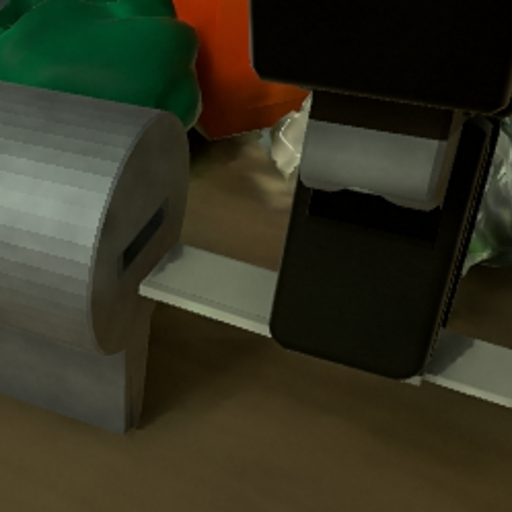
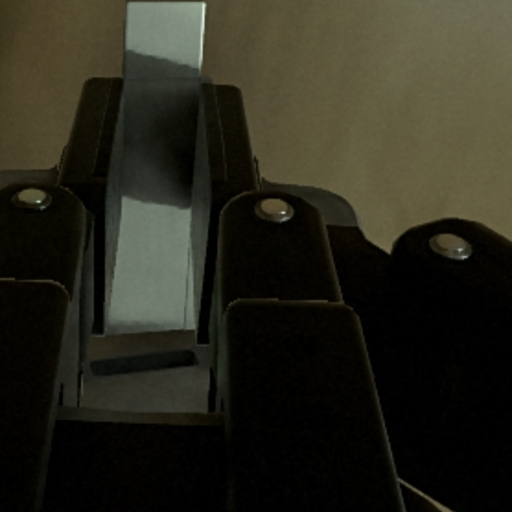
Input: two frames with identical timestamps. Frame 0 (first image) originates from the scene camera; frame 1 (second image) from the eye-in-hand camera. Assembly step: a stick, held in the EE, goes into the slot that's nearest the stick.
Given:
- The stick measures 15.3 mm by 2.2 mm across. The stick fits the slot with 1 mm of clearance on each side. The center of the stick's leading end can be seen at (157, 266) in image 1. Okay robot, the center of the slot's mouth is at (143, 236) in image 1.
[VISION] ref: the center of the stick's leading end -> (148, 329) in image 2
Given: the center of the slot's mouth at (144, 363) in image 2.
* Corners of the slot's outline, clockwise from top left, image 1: (164, 201), (163, 221), (122, 274), (122, 252)
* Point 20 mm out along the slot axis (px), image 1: (263, 265)
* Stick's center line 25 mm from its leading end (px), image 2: (156, 189)
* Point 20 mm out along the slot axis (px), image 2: (149, 254)
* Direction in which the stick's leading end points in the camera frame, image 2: [-0.06, 0.96, 0.27]
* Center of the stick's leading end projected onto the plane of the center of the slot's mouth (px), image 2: (147, 345)
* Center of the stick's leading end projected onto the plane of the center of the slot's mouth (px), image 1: (139, 262)
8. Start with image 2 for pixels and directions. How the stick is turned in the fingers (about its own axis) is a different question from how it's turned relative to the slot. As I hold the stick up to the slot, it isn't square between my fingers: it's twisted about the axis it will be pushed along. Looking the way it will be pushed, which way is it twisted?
Counterclockwise
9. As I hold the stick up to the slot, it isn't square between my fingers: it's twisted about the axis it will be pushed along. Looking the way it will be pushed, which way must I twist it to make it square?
Clockwise
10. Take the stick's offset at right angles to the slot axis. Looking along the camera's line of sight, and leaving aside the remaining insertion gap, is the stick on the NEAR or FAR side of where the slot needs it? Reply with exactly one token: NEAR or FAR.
FAR
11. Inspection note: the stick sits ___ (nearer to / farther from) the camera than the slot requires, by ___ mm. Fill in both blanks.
Farther from, 4.5 mm
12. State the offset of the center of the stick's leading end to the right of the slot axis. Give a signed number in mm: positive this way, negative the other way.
0.4
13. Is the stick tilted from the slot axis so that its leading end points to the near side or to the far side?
Near side
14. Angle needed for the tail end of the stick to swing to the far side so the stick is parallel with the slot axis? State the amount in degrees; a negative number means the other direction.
-3
